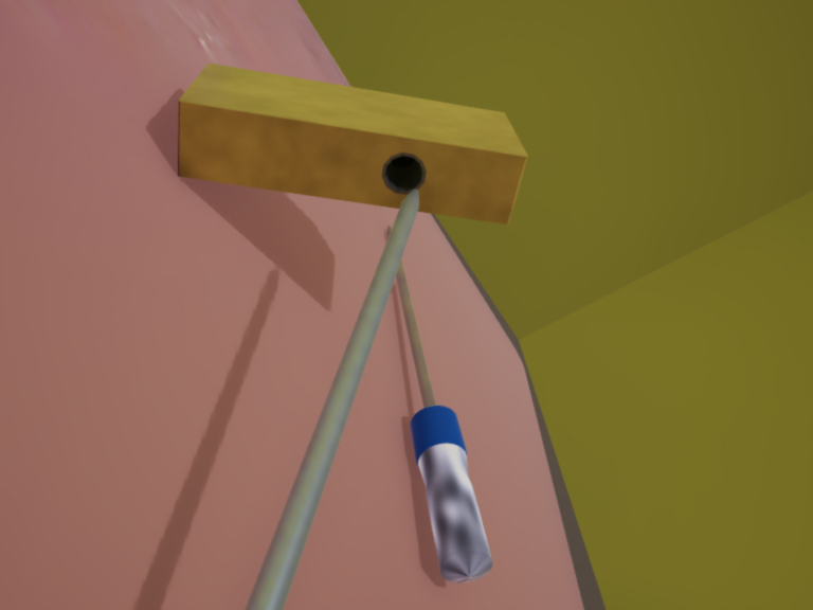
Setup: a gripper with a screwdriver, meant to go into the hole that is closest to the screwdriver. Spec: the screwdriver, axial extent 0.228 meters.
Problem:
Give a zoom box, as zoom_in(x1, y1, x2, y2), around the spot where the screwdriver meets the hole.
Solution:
zoom_in(360, 120, 500, 260)
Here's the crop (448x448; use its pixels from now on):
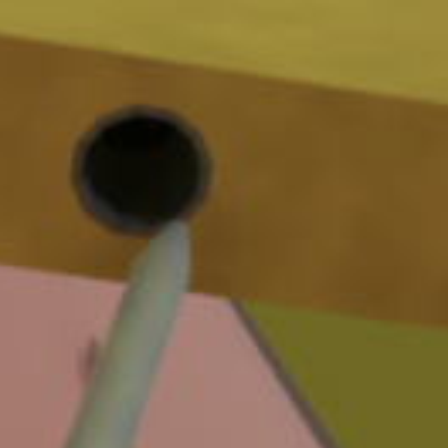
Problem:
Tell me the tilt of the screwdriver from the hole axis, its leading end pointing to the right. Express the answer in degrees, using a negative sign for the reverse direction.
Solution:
12.5
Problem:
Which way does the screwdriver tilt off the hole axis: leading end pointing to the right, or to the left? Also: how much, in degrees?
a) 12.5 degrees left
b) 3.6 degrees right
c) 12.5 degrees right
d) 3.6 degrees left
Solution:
c
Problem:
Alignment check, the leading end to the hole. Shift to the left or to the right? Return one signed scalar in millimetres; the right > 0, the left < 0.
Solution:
-2
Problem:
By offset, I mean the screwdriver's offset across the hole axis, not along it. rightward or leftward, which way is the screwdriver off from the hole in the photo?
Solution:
rightward
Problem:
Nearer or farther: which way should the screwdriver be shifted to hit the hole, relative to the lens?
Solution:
Nearer
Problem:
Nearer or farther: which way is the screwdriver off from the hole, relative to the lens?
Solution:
Farther
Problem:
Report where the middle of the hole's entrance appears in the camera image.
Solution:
[141, 172]
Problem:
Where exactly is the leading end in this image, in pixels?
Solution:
[177, 229]
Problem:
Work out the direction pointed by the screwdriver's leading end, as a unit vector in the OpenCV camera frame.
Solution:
[0.17, -0.57, 0.81]
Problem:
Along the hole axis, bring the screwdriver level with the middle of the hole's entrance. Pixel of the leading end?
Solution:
[174, 209]
